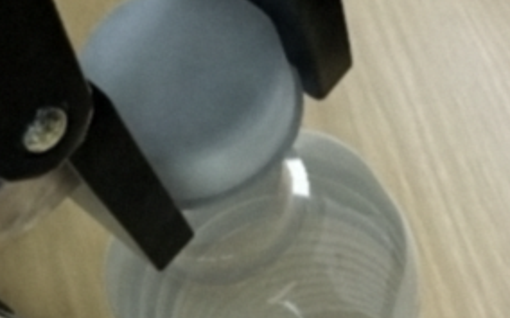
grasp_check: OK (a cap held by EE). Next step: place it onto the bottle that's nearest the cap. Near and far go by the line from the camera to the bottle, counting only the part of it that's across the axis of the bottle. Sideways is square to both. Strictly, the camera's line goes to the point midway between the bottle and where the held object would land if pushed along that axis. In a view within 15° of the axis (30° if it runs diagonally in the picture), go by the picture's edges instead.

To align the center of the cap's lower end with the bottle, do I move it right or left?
left
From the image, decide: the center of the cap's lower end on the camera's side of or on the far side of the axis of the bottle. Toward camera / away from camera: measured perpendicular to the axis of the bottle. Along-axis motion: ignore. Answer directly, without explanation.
camera's side
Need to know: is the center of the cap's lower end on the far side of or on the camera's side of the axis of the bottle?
camera's side
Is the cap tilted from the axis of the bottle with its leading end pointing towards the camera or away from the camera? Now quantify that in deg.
1° towards
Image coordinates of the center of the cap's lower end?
x=197, y=112
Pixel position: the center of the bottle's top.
x=214, y=188
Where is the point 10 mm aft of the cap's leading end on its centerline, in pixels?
x=177, y=73
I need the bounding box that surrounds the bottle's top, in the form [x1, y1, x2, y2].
[141, 122, 289, 260]
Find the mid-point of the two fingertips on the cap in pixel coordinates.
x=211, y=133
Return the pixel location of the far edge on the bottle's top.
x=185, y=130
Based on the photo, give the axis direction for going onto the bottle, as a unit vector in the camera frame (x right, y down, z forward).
[0.20, 0.43, 0.88]
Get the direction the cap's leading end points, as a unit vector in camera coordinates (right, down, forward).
[0.20, 0.44, 0.88]
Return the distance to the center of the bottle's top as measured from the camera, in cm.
14.8 cm
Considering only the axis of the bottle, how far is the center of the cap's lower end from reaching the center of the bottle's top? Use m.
0.028 m
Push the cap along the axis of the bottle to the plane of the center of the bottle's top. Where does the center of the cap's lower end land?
x=239, y=197
